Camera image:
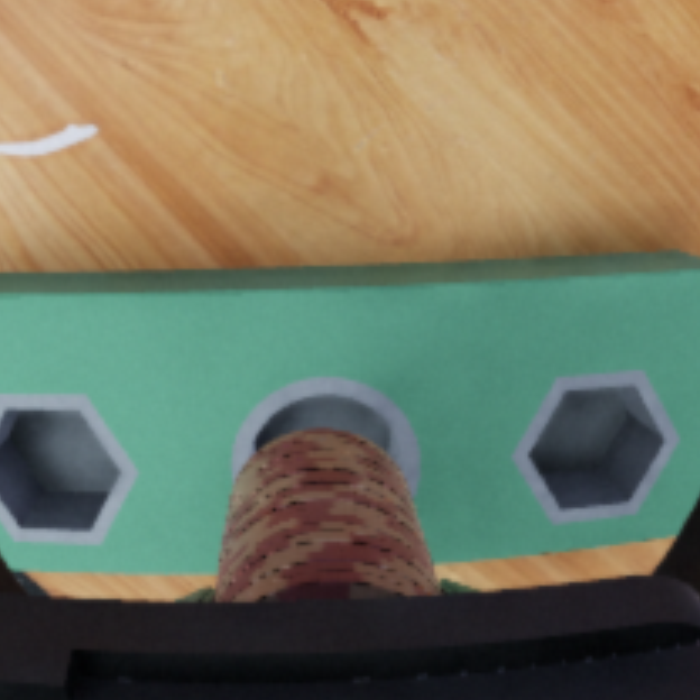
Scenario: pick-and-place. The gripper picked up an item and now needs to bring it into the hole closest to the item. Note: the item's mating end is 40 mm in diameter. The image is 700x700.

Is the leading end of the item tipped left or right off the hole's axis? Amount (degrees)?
Right, 1°

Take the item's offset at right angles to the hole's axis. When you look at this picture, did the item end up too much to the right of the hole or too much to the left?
left

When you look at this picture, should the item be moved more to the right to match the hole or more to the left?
right

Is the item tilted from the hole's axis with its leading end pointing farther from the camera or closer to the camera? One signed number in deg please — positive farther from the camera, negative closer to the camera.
-1

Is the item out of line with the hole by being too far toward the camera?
Yes

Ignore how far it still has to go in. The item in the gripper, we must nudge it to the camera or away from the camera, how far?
Away from the camera, 5.9 mm.

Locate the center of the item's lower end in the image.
(320, 512)

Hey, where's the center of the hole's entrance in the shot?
(326, 468)

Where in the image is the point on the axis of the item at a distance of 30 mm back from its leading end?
(325, 578)

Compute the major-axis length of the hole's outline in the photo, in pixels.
153 px

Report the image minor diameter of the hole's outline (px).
142 px

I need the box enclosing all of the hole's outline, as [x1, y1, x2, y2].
[249, 394, 402, 538]

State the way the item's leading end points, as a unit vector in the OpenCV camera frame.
[-0.06, -0.06, 1.00]

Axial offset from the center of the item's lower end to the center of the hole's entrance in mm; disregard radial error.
Unclear from this far: about 21 to 46 mm. A closer look would settle it.

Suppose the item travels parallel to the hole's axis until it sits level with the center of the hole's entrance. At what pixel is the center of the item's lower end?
(314, 448)
